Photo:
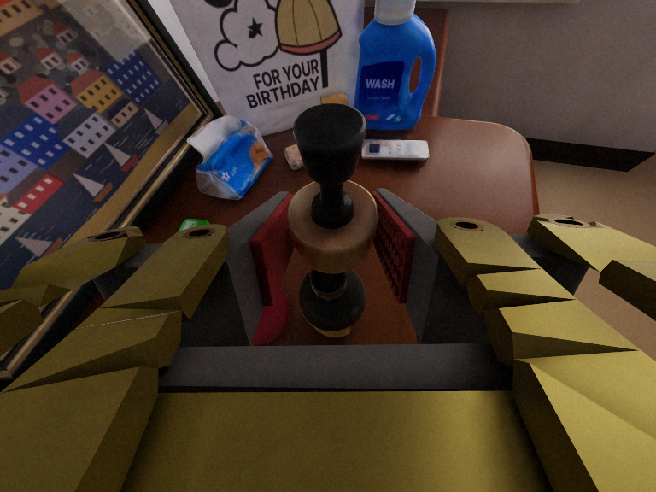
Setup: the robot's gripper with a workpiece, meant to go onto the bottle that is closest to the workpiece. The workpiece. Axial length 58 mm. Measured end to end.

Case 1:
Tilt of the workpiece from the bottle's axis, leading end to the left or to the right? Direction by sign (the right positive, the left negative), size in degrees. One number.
-2.2

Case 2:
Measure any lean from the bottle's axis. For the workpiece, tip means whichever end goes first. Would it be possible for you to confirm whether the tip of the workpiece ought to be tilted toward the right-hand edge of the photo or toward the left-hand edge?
It ought to be tilted toward the right-hand edge.

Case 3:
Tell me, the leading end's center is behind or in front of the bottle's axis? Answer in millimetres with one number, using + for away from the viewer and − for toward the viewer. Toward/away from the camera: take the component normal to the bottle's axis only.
-9

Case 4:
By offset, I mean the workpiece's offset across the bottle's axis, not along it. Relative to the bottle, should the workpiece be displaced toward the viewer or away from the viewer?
Away from the viewer

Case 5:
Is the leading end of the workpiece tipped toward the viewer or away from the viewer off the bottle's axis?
toward

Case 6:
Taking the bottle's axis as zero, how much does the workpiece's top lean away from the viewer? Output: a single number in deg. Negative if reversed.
2.4

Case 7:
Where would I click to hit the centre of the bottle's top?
(327, 276)

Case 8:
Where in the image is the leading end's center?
(333, 239)

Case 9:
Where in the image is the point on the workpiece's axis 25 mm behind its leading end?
(332, 205)

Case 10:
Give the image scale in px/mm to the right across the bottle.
1.2

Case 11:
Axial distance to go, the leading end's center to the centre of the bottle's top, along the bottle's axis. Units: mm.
Can't tell exactly at this size: roughly 68 to 87 mm. A closer look would help.

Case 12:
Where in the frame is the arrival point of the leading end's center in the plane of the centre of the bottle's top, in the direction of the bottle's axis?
(337, 285)

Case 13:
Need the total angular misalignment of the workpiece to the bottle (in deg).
3.2
